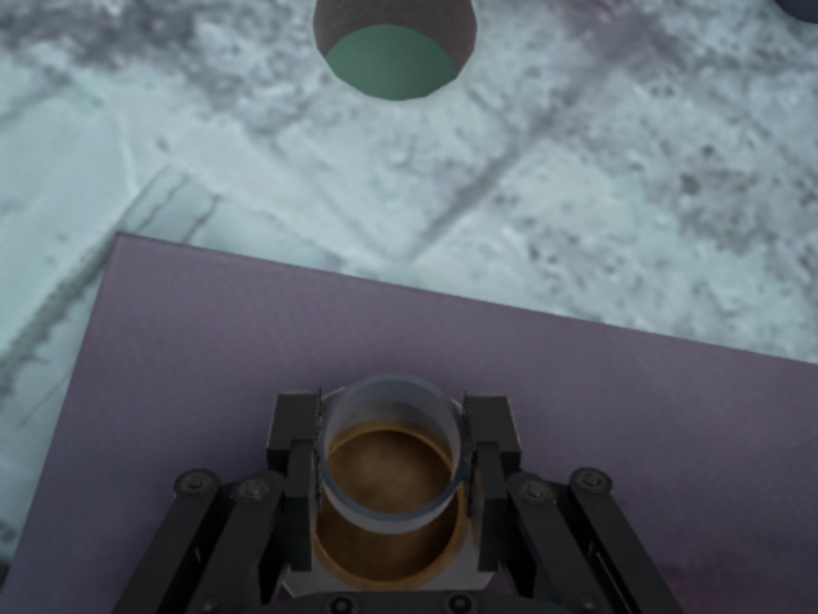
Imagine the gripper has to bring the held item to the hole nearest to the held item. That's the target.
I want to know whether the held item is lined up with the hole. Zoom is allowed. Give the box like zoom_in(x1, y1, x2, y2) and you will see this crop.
zoom_in(190, 154, 650, 614)
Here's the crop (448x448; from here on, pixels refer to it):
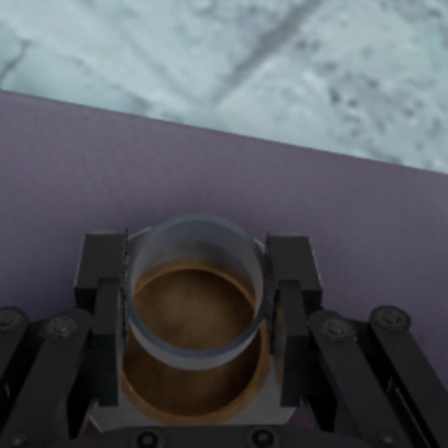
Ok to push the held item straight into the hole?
Not yet. Tilt the held item's back end 11° toward the bottom of the picture, pivoting on its leading end. Move the held item 8.7 mm toward the bottom of the picture. Then guide it straight in.
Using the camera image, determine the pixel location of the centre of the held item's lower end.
(194, 299)
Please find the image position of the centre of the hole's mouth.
(191, 341)
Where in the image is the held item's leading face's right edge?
(263, 299)
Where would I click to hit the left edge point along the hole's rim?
(115, 341)
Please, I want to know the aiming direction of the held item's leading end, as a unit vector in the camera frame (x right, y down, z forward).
[-0.05, 0.40, 0.91]
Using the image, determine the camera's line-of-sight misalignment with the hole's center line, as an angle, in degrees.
3°
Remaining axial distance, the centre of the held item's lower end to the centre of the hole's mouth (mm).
Can't tell exactly when looking along the axis: probably 0 to 13 mm. A look from the side would settle it.
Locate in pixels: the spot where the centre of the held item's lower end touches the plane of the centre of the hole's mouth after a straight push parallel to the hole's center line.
(193, 301)
